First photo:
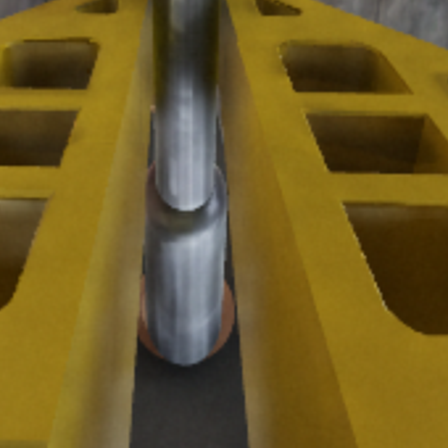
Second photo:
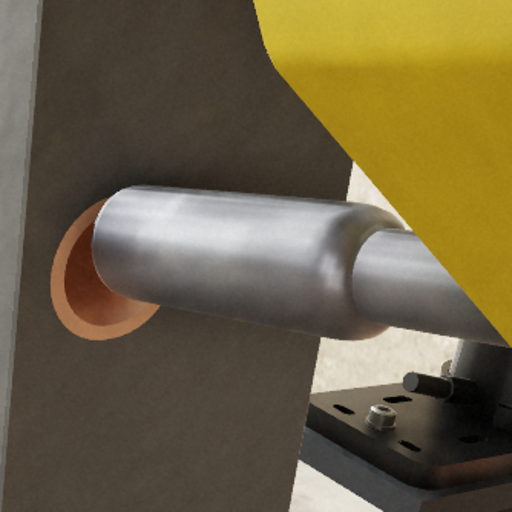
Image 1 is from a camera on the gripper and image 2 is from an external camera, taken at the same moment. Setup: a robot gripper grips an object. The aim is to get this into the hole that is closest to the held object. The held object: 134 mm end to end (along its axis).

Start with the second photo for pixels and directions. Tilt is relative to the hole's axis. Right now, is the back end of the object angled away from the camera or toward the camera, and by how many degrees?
Toward the camera, 4 degrees

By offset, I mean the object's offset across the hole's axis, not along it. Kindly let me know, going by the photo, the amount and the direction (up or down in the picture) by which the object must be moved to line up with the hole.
Down, 3.7 mm

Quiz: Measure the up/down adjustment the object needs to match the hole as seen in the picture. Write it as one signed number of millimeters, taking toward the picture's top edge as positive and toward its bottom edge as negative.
-3.7 mm

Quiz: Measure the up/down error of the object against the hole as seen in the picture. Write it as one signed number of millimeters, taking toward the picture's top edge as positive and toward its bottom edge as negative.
+3.7 mm

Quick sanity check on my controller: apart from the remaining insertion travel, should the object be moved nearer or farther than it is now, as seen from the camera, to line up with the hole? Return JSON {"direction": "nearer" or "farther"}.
{"direction": "farther"}

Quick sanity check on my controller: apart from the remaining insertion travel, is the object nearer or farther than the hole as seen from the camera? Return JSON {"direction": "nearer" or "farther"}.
{"direction": "nearer"}

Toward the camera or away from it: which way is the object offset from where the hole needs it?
Toward

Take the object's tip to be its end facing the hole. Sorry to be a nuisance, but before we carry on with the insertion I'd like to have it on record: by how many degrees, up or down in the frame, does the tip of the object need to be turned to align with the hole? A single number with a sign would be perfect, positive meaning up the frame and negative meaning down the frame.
+12°
